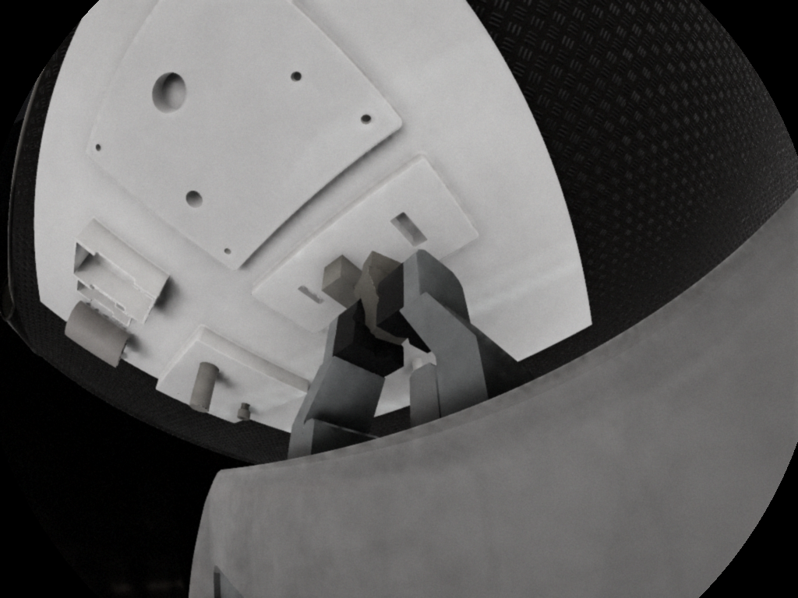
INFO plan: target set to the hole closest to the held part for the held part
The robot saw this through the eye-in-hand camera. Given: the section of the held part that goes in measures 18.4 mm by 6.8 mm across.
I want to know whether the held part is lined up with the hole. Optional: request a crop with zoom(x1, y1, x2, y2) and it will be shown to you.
zoom(310, 140, 490, 320)
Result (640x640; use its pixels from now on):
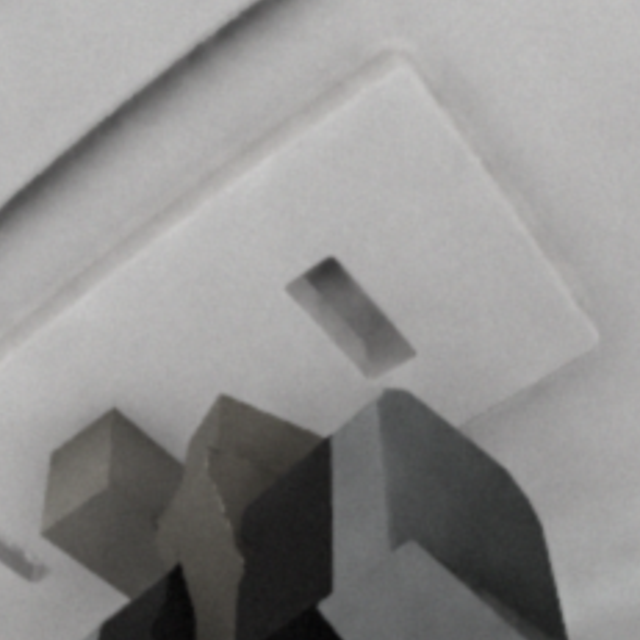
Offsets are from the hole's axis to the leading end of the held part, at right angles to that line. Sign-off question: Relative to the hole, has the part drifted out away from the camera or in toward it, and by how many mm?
In toward the camera, 12.5 mm
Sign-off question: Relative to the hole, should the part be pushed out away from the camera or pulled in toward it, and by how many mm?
Out away from the camera, 12.5 mm
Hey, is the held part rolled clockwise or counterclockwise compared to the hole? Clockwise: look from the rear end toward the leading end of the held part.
counterclockwise
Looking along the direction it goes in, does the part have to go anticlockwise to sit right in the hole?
No
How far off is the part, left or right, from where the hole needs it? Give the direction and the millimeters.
8.5 mm left
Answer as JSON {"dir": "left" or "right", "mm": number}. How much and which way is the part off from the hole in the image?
{"dir": "left", "mm": 8.5}
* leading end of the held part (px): (293, 456)
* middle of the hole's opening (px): (352, 322)
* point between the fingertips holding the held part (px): (289, 550)
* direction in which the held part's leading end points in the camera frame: [-0.02, -0.73, 0.68]
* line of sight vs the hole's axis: 34.6°
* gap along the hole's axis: 37.9 mm
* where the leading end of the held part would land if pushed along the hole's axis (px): (270, 250)
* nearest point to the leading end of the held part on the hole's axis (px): (396, 535)
